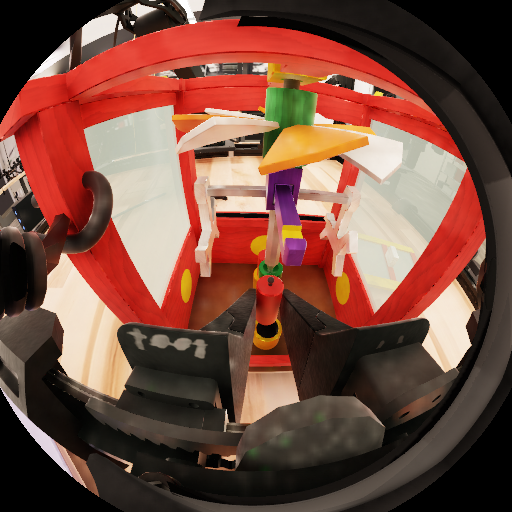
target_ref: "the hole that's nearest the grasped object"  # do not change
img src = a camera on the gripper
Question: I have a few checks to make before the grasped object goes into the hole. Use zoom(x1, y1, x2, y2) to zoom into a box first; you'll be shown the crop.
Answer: zoom(220, 260, 320, 360)
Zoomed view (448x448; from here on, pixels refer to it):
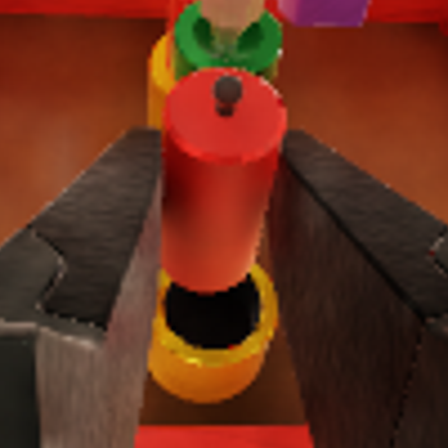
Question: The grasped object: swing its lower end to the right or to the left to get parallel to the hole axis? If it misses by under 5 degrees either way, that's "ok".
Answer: ok
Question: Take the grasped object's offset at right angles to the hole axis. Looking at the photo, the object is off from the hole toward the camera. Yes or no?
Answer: No
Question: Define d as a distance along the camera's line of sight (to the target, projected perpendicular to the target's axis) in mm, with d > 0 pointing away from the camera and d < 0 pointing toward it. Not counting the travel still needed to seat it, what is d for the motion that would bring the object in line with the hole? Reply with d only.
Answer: -2
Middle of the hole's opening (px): (213, 304)
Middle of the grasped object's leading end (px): (205, 250)
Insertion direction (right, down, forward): [-0.04, 0.71, 0.70]
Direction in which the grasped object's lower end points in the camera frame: [-0.03, 0.73, 0.68]
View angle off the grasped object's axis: 30 degrees
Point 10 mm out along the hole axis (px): (218, 275)
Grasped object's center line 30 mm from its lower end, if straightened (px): (225, 127)
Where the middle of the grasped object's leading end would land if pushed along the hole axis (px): (199, 289)
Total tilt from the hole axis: 2 degrees
